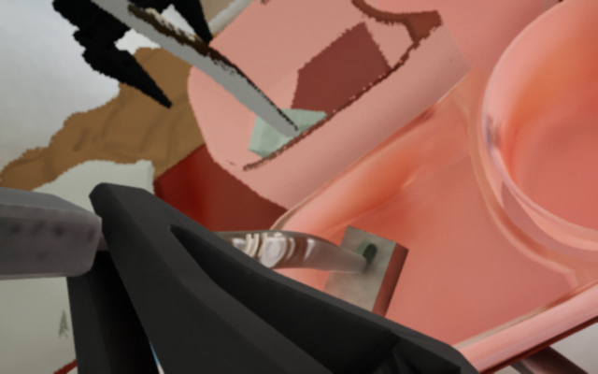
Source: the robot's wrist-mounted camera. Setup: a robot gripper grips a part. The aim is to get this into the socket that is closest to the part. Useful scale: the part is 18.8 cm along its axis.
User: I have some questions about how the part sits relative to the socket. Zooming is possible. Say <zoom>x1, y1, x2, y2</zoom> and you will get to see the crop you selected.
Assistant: <zoom>320, 220, 420, 320</zoom>
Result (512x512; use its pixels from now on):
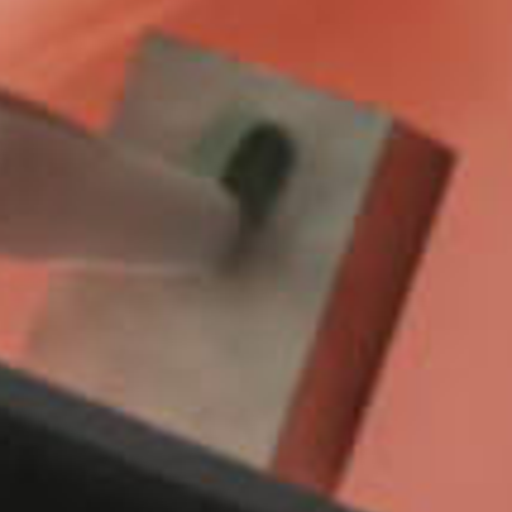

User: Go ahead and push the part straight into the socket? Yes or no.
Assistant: No. Swing the part's back end 4° up in the image and 3° away from the camera, pivoting on its leading end. Move the part 6.2 mm up in the image and 1.1 mm toward the camera. Then guide it straight in.
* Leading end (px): (200, 224)
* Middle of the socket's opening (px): (237, 165)
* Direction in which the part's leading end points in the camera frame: [0.39, 0.17, 0.91]
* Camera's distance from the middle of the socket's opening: 22.7 cm
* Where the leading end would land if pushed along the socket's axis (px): (204, 226)
